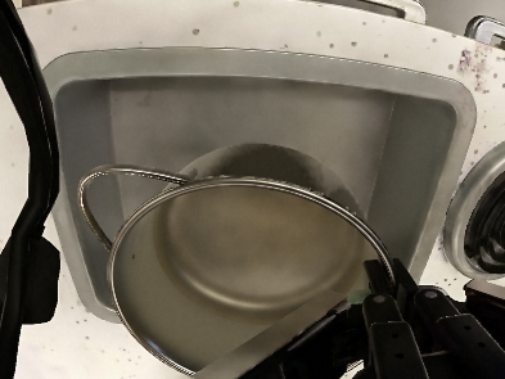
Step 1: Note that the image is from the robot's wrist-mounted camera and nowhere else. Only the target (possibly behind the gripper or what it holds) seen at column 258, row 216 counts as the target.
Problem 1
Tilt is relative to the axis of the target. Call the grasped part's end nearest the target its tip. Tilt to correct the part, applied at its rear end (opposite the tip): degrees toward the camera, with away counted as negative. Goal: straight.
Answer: -3°

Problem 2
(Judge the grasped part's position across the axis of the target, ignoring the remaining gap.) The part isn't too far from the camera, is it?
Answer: Yes, it is.

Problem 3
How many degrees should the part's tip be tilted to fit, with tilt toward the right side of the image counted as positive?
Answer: -10°
